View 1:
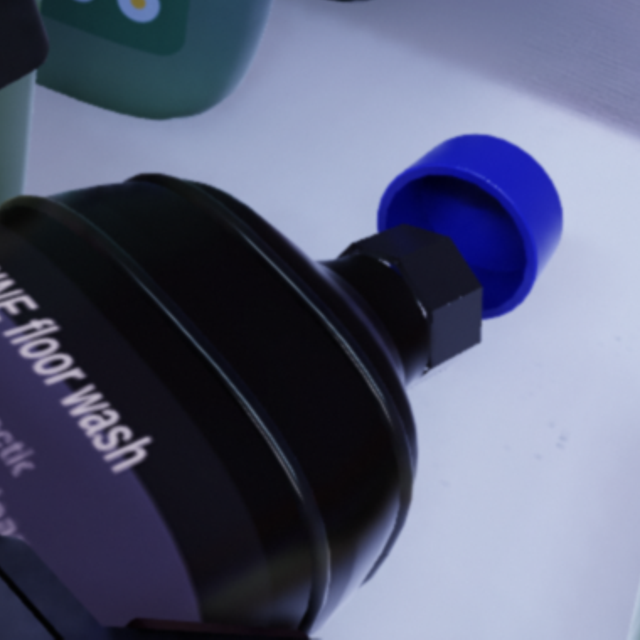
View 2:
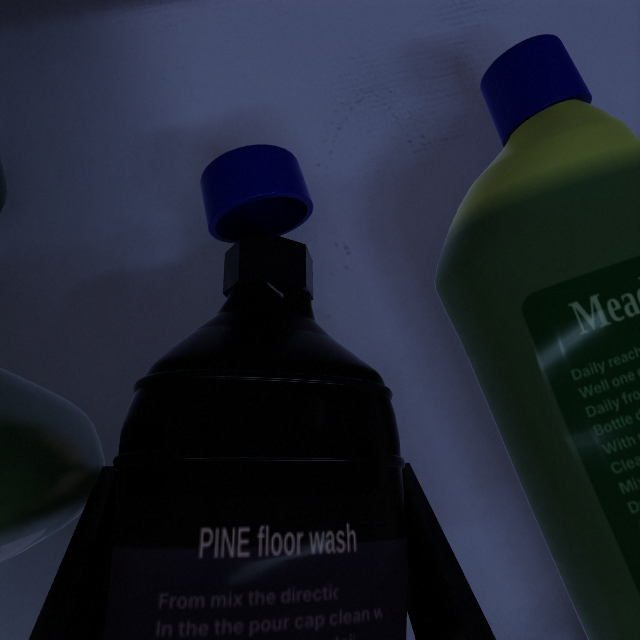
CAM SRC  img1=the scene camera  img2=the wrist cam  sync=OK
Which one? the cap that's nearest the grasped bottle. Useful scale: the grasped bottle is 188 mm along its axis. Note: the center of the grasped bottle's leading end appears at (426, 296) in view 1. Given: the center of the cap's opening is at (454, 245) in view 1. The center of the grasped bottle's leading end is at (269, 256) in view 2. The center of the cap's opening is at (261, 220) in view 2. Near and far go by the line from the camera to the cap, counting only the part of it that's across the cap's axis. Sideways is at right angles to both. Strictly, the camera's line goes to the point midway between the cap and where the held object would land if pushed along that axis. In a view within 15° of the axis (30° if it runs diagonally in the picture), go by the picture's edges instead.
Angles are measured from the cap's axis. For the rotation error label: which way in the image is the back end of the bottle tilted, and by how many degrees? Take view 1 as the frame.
Left, 17°

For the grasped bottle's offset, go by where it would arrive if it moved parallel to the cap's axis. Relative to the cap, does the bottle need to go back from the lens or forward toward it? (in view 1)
Forward toward the lens, 5.3 mm.

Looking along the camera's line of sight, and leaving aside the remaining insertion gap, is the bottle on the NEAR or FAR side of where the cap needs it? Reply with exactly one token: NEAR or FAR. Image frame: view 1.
FAR
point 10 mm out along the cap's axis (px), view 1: (429, 272)
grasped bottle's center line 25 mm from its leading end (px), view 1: (326, 341)
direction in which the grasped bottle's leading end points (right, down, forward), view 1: [0.59, -0.26, 0.77]
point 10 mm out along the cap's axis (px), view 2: (269, 251)
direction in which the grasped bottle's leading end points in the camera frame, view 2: [-0.01, -0.94, 0.35]
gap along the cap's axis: 9.5 mm
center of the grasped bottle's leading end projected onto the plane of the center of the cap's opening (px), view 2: (262, 228)
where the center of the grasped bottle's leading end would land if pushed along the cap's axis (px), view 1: (449, 269)
